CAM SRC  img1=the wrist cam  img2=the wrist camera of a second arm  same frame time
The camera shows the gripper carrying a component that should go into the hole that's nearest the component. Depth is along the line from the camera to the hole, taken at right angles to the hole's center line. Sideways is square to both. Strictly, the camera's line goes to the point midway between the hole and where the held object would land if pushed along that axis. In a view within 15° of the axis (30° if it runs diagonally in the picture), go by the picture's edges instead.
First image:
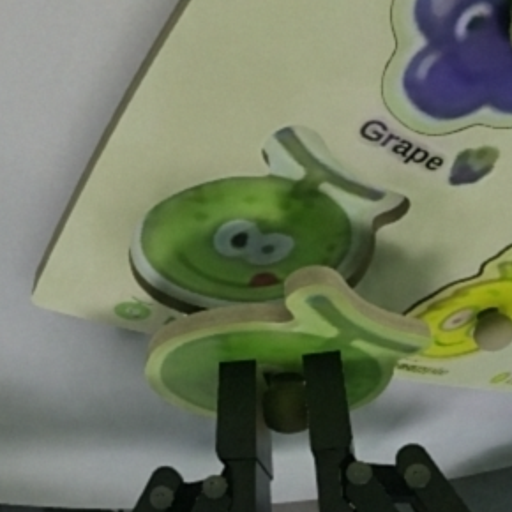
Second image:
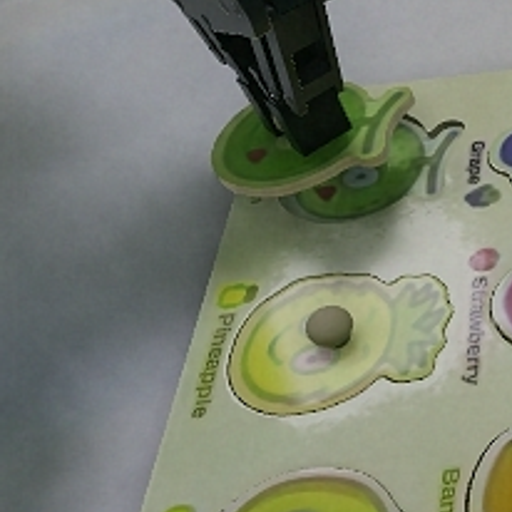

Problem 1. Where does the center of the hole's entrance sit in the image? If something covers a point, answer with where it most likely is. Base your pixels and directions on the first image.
[268, 246]
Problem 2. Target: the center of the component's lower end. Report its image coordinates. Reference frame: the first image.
[284, 354]
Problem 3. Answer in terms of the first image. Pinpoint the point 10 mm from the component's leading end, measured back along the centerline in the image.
[287, 398]
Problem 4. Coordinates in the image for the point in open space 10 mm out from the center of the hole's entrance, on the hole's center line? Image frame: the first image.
[274, 284]
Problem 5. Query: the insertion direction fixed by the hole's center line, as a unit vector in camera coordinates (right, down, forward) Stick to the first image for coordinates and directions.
[-0.17, -0.73, 0.67]
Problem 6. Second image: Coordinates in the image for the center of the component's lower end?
[319, 135]
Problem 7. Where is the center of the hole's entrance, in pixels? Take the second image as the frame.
[373, 160]
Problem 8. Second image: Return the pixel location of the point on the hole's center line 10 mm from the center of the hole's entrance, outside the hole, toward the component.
[362, 139]
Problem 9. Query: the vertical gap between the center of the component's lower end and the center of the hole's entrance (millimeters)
19.9
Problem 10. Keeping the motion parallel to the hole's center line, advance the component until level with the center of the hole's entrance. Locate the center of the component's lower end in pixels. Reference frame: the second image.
[342, 178]
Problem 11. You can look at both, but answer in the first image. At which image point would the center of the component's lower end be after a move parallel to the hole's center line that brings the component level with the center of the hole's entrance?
[273, 277]
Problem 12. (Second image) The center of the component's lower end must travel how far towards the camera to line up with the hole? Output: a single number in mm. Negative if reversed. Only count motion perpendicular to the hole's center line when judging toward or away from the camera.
-2.7
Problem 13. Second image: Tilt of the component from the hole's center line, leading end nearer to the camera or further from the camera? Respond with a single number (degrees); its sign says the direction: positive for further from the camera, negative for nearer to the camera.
-5
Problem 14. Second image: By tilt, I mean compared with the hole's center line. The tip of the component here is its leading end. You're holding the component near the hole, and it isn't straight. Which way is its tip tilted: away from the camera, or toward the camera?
toward
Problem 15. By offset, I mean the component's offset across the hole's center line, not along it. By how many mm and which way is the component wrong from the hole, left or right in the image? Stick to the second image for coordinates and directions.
11.6 mm left
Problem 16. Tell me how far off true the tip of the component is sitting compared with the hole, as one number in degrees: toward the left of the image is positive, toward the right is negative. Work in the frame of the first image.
-5°
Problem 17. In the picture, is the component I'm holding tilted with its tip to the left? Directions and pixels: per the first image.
No
